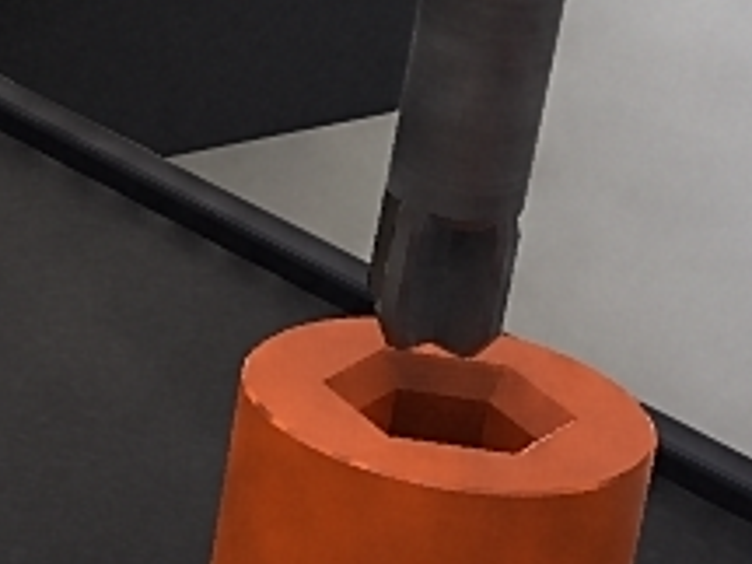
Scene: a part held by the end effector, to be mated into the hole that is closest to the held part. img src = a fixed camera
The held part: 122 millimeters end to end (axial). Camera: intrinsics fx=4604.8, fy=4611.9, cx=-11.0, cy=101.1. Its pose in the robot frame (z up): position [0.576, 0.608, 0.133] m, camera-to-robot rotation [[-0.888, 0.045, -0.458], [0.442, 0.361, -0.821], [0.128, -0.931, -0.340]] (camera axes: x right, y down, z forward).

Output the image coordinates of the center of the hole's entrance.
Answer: (449, 400)
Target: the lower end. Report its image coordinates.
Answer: (427, 338)
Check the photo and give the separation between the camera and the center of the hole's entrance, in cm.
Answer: 31.0 cm
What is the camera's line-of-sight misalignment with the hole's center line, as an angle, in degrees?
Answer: 67
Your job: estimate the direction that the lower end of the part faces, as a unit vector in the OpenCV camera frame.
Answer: [-0.15, 0.93, 0.33]
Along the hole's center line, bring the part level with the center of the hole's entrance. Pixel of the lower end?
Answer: (411, 429)
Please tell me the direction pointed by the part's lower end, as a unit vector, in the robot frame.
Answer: [0.02, 0.00, -1.00]
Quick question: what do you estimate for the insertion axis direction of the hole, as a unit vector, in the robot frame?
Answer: [0.00, 0.00, -1.00]
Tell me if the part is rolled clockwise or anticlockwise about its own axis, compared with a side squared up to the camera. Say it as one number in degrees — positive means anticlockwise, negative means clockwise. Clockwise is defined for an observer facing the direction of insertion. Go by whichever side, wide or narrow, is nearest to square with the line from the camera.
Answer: 11
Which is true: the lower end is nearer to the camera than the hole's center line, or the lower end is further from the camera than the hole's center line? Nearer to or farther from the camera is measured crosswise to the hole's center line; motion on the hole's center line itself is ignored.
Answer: nearer
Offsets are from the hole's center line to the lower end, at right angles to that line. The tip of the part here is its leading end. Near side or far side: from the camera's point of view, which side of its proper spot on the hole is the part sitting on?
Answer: Near side
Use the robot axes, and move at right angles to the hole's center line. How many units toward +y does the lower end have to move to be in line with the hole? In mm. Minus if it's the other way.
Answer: -3.7
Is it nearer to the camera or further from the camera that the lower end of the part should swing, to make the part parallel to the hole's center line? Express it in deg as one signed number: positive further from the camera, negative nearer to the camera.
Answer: 1
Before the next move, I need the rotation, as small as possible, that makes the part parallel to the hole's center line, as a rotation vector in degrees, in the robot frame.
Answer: [0, 1, 0]
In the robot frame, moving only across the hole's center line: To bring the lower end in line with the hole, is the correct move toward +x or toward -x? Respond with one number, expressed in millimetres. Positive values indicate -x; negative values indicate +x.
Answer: 5.3
